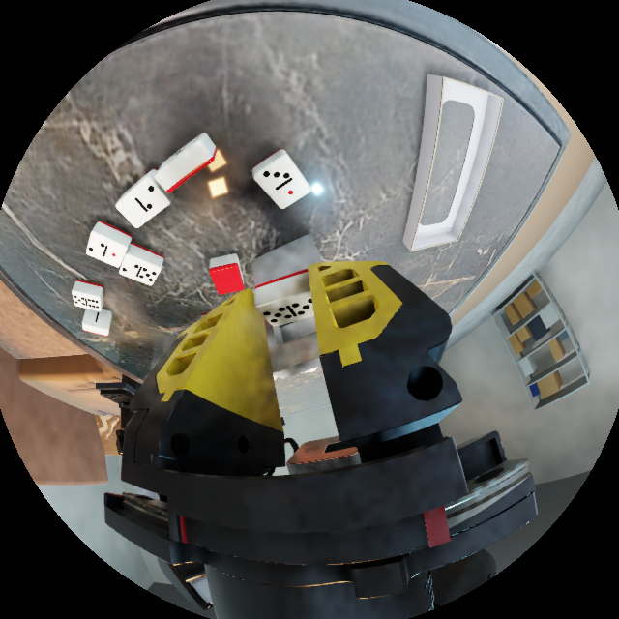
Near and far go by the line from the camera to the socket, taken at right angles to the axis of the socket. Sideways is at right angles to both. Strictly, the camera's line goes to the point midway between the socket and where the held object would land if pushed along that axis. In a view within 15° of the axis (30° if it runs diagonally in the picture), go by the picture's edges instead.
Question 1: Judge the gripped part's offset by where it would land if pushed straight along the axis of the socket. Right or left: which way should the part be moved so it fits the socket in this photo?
left
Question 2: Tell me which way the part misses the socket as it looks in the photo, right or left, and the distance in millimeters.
Right, 4 millimeters
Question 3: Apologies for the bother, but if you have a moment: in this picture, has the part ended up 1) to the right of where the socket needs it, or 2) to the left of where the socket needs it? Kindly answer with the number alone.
1
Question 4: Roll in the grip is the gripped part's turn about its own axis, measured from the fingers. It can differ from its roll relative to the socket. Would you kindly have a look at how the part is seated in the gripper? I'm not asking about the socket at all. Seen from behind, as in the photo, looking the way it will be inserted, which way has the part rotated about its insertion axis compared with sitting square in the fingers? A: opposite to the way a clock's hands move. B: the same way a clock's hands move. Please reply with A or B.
B
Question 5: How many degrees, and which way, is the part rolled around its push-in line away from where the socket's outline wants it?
7° clockwise.
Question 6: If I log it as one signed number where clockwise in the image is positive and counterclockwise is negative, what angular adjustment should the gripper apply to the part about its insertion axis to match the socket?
-7°
